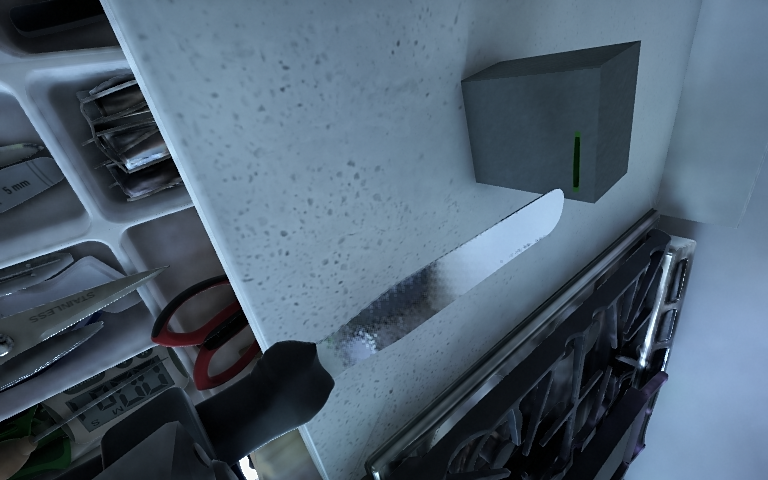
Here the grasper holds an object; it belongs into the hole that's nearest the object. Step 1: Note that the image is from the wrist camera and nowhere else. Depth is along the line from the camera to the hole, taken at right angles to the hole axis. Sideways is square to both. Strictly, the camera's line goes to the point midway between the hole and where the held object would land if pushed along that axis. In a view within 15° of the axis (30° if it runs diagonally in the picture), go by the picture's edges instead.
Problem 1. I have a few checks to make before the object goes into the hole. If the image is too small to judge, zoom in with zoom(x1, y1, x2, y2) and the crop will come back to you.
zoom(380, 100, 670, 390)
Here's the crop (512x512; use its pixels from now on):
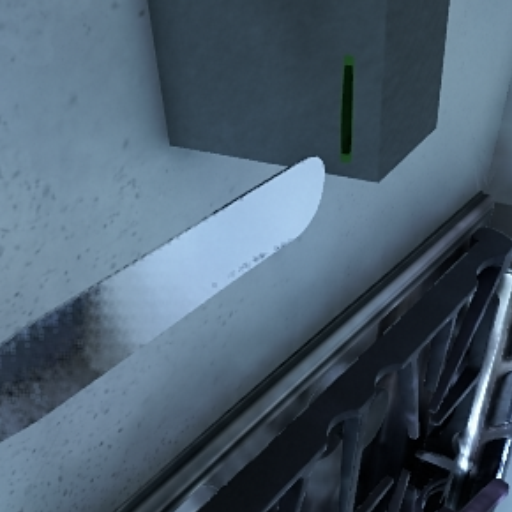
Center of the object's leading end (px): (321, 185)
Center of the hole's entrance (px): (346, 111)
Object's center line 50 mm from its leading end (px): (212, 257)
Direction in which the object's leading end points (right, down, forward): [0.81, -0.43, 0.39]
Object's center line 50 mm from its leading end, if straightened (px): (223, 273)
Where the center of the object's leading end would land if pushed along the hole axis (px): (358, 153)
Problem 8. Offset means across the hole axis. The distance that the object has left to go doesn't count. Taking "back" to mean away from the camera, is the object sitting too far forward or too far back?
too far back
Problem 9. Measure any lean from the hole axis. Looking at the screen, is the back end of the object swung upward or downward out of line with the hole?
upward
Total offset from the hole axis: 14.6 mm
